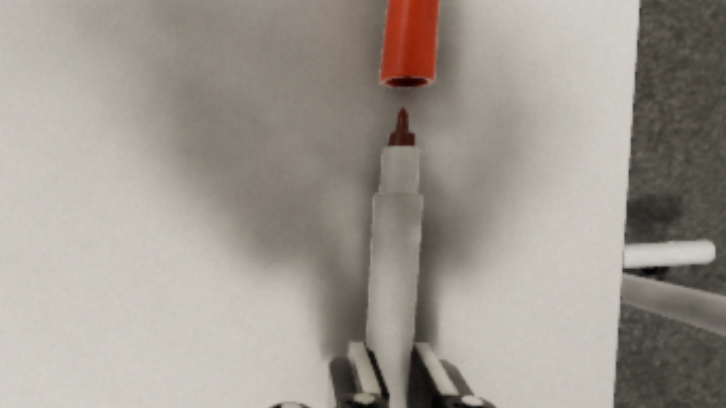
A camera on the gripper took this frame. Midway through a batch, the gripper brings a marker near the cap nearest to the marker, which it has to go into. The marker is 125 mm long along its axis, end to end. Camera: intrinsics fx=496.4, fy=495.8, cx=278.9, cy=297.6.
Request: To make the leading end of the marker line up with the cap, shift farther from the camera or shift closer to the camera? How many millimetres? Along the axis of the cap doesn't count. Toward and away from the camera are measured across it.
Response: Unclear from this view: somewhere between 4.0 mm closer and 8.0 mm farther. I'd look again from closer, or from another side.
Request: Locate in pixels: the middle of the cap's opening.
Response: [406, 82]
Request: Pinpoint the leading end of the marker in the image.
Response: [403, 106]
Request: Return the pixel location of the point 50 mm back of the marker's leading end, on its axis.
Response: [393, 270]
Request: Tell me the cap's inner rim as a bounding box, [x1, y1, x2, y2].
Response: [386, 77, 427, 86]
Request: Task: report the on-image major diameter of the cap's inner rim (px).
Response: 41 px
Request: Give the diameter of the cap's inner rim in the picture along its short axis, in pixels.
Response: 9 px
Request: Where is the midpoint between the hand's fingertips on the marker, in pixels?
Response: [385, 368]
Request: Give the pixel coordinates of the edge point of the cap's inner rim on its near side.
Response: [406, 77]
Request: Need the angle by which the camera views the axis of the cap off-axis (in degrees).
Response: 77.8 degrees
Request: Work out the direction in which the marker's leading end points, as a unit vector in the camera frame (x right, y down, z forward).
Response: [0.02, -0.99, -0.17]
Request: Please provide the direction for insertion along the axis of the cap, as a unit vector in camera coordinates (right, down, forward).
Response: [0.04, -0.98, -0.20]
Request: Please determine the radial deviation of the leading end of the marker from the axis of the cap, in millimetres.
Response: 0.3 mm
